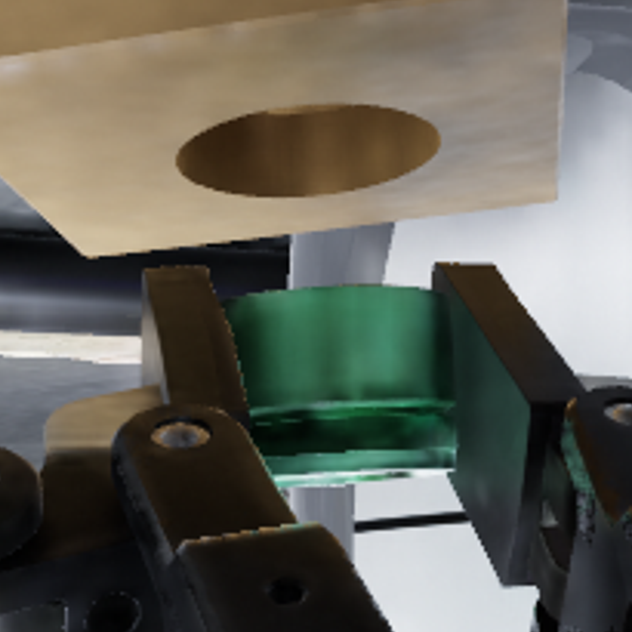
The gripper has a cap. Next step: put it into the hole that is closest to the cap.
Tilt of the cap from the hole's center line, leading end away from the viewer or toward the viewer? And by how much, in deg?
4.4° toward
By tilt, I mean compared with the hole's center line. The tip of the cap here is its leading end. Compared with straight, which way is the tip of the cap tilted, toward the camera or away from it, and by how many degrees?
Toward the camera, 4.4°
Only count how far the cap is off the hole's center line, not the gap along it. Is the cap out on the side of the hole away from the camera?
No
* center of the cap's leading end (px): (320, 308)
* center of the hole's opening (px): (308, 154)
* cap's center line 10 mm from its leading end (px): (325, 393)
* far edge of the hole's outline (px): (312, 196)
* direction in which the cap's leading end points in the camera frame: [-0.03, -0.97, 0.25]
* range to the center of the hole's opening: 18.3 cm
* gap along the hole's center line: 0.0208 m
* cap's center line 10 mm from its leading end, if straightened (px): (327, 392)
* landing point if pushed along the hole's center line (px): (306, 140)
